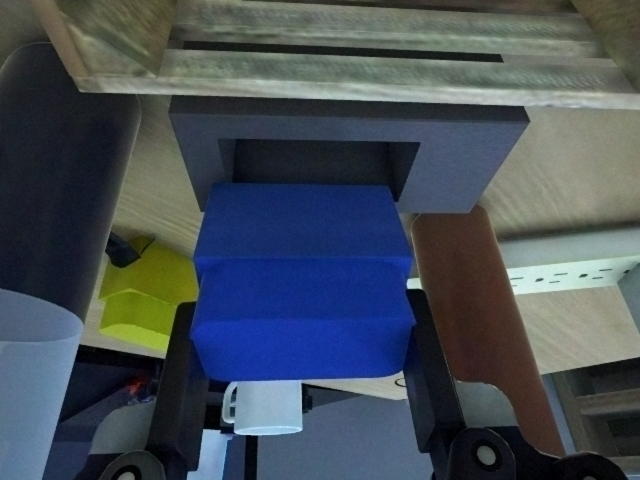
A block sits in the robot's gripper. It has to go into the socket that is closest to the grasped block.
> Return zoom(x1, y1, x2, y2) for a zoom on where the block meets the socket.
zoom(120, 70, 500, 450)
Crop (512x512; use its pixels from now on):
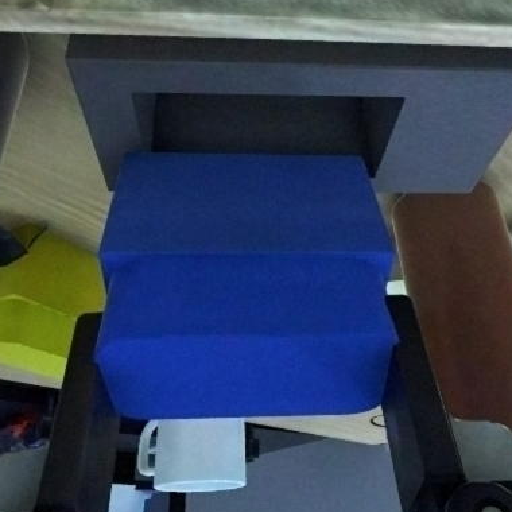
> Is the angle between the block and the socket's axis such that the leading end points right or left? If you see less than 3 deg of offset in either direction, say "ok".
ok
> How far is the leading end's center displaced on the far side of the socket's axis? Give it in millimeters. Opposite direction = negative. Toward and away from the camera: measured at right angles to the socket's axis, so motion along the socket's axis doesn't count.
19
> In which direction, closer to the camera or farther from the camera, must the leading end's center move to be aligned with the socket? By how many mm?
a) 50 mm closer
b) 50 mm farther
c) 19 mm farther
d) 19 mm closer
d
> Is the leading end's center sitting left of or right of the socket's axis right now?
left
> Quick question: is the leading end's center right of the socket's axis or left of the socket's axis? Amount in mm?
7 mm left
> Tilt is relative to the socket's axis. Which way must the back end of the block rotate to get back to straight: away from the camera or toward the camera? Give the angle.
Away from the camera, 18°
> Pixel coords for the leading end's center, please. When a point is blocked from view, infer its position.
[243, 200]
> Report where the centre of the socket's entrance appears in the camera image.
[266, 140]
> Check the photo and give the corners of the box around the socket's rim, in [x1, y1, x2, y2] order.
[130, 92, 406, 178]
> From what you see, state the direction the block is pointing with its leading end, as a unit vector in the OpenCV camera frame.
[-0.06, -0.65, 0.76]
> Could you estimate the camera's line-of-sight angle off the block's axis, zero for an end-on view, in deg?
38
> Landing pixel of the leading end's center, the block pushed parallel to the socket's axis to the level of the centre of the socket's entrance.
[243, 184]
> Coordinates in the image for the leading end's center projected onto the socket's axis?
[267, 157]
